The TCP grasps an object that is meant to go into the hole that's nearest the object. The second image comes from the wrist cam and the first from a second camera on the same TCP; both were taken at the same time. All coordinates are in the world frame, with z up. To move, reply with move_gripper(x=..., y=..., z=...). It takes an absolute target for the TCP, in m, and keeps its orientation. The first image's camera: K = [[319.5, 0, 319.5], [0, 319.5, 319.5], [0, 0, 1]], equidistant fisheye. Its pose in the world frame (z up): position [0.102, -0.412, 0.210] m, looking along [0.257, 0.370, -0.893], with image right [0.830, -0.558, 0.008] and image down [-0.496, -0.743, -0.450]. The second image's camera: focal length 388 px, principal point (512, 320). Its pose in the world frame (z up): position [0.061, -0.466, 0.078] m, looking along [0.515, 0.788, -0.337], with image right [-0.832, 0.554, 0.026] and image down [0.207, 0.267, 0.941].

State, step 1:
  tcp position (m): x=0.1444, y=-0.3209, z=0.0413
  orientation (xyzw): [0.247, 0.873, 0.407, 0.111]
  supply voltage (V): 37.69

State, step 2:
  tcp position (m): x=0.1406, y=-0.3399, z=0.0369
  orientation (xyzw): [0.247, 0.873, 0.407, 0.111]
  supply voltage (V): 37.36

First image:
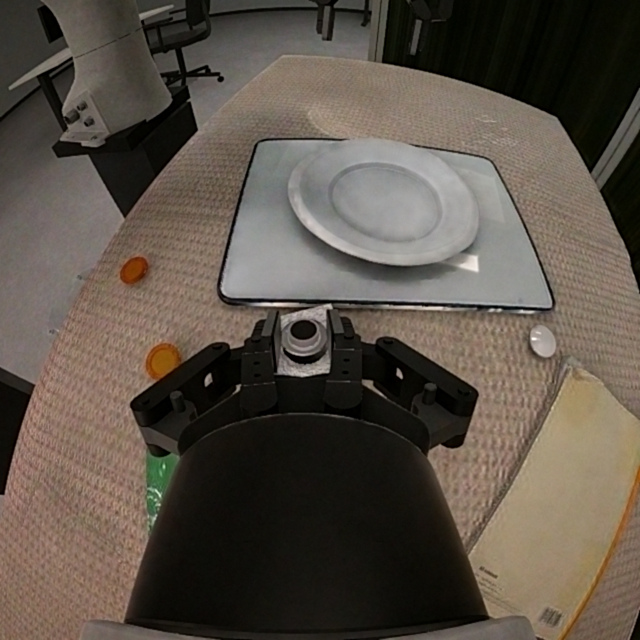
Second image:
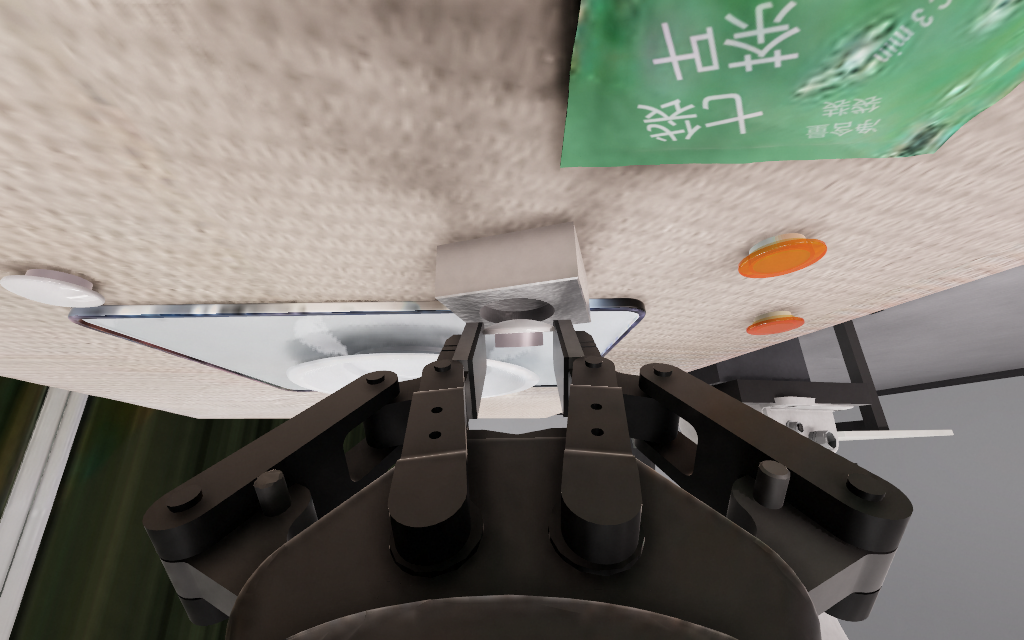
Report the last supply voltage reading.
37.36 V

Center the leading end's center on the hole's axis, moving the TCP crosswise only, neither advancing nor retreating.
move_gripper(x=0.1412, y=-0.3396, z=0.0369)

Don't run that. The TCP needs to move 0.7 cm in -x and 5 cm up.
move_gripper(x=0.1336, y=-0.3399, z=0.0869)
